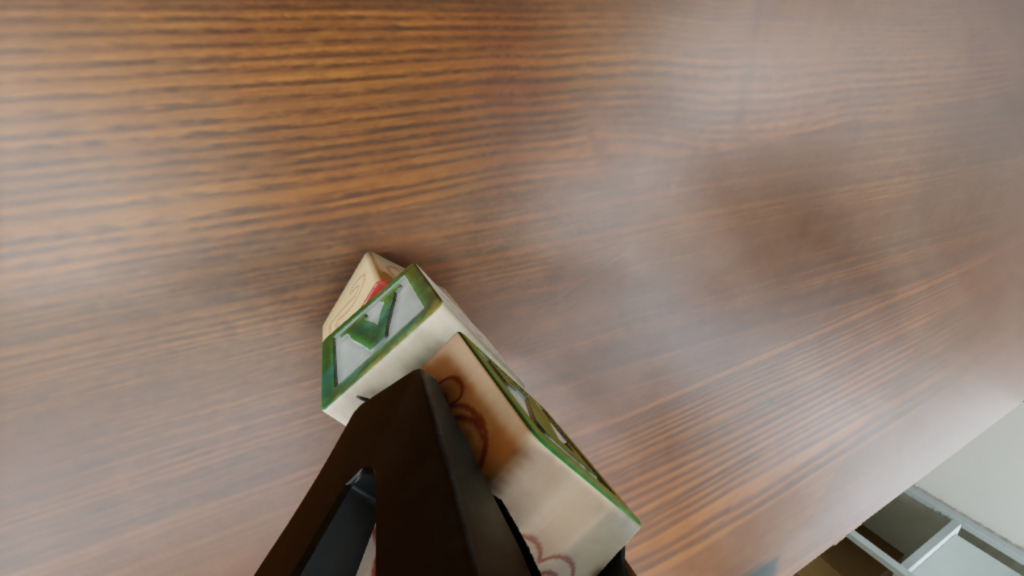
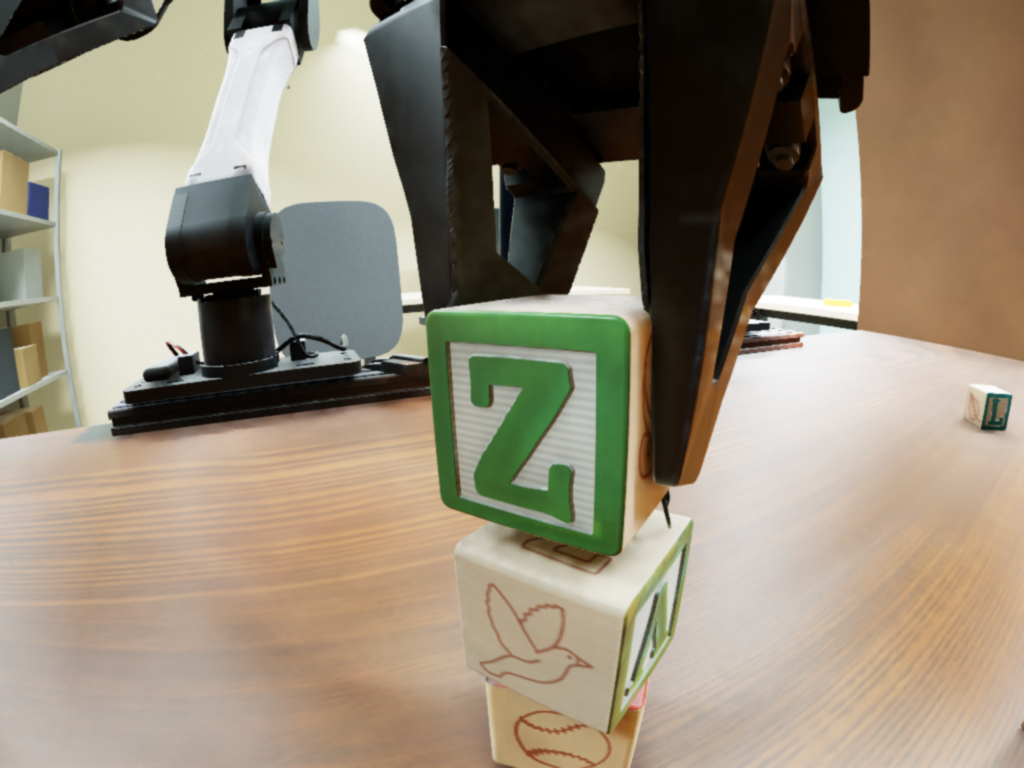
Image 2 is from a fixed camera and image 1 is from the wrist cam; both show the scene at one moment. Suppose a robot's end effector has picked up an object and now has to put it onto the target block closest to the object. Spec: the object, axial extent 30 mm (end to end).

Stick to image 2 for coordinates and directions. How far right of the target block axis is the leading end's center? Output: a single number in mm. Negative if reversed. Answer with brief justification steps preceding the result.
Leading end at (571, 491), target block at (581, 531)
Gap along the axis ≈ 6.6 mm
Pushed straight on, it lands at (570, 526)
Its miss has a component of 10.9 px left
Scale that way ≈ 5.99 px/mm
Offset = 10.9 / 5.99 = 1.8 mm
So: -1.8

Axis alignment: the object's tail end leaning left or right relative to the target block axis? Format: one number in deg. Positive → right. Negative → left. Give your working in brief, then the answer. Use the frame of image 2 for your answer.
Leading end at (571, 491)
30 mm back along its center line: (569, 304)
If it were straight, that would be at (572, 304)
The difference has a component of 2.6 px left
At about 6.78 px/mm, that's 2.6 / 6.78 = 0.4 mm
Its tail end leans asin(0.4 / 30) = 1° that way, so its leading end points right
So: -1

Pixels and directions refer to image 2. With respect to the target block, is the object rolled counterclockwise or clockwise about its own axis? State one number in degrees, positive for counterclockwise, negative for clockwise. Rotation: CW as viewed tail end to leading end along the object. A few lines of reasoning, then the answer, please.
Across its leading end, its midline runs from (496, 473) to (658, 510)
Matched to the target block, that would run from (498, 472) to (657, 512)
So it's rolled about 2° counterclockwise
So: 2

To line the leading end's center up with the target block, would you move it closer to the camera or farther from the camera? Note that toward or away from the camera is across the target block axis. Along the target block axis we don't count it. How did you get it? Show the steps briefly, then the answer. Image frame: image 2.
Image 2: leading end at (571, 491), target block at (581, 531)
Image 1: leading end at (449, 429), target block at (435, 400)
Let g be the gap along the axis, d the offset away from image 2's camera, and s the offset to the right in image 2
s ≈ -1.8 mm
In image 2 it looks 6.6 mm out along the axis: 0.86 g + 0.51 d + 0.01 s = 6.6
In image 1 it looks 0.3 mm across the axis (right is positive): -0.64 d - 0.77 s = 0.3
Solving: g = 6.7 mm, d = 1.7 mm
So: Closer
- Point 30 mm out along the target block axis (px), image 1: (487, 523)
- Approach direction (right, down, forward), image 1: [-0.40, -0.32, 0.86]
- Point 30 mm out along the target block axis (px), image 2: (584, 350)
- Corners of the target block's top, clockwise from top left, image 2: (450, 543), (549, 480), (696, 515), (628, 610)
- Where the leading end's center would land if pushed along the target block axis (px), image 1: (441, 408)
